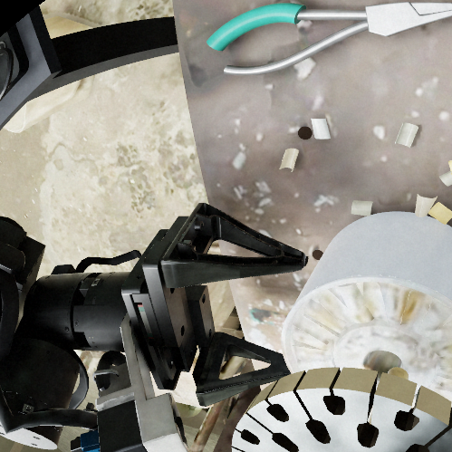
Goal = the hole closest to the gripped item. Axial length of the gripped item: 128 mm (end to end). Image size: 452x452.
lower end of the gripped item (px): [398, 375]
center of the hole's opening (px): [383, 365]
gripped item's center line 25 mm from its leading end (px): [389, 402]
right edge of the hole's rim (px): [403, 370]
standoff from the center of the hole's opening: 7 mm
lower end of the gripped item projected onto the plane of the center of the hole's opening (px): [400, 367]
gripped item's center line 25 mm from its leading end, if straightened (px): [391, 408]
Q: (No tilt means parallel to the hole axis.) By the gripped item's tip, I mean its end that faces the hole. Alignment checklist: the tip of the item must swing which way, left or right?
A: left
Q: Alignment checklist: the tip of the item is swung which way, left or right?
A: right
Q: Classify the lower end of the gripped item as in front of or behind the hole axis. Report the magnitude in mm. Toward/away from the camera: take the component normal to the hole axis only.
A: 2 mm in front
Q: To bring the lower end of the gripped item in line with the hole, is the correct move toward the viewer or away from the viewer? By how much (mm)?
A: 2 mm away
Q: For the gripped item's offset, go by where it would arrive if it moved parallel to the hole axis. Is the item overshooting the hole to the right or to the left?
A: right
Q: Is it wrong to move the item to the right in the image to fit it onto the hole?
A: Yes
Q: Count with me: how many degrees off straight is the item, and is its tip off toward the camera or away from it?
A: 10 degrees, away from the camera.
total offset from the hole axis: 10 mm
